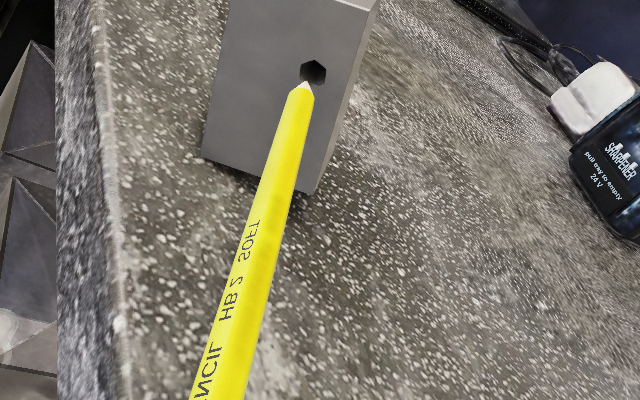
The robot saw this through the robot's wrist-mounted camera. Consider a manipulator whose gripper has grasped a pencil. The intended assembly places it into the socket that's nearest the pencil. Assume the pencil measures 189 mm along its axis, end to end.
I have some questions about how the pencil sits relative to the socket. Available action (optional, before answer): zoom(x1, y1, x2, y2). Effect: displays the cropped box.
zoom(240, 20, 360, 140)
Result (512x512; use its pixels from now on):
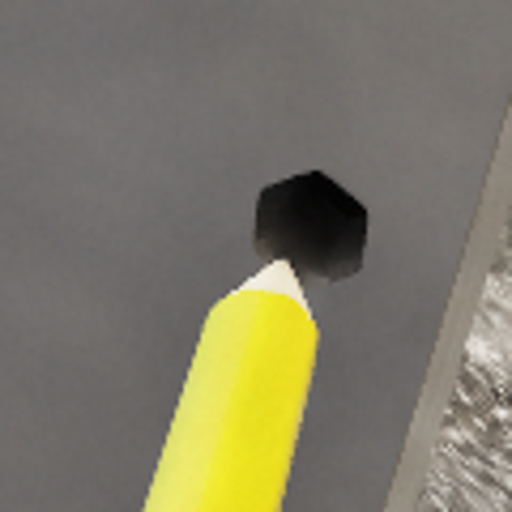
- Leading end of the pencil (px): (284, 258)
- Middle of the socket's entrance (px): (310, 230)
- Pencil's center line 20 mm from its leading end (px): (250, 380)
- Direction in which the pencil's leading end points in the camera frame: [0.08, -0.51, 0.86]
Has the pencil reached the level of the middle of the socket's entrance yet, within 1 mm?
No
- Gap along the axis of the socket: 10.8 mm
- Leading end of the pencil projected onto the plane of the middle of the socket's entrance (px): (320, 208)
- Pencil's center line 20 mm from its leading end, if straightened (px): (208, 366)
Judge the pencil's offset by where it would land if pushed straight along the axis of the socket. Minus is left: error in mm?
0.7 mm
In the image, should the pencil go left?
Yes
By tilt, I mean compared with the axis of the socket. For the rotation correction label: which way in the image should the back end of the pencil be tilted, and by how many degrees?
Left, 7°
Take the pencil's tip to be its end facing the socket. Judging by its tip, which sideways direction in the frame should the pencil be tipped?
Right
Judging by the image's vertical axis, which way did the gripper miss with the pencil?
Up
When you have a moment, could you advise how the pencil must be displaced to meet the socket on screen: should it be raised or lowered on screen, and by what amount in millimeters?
Lowered, 1.6 mm
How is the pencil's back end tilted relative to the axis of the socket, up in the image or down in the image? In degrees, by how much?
2° down
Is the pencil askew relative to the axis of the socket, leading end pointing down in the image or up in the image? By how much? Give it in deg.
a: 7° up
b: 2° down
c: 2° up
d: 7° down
c
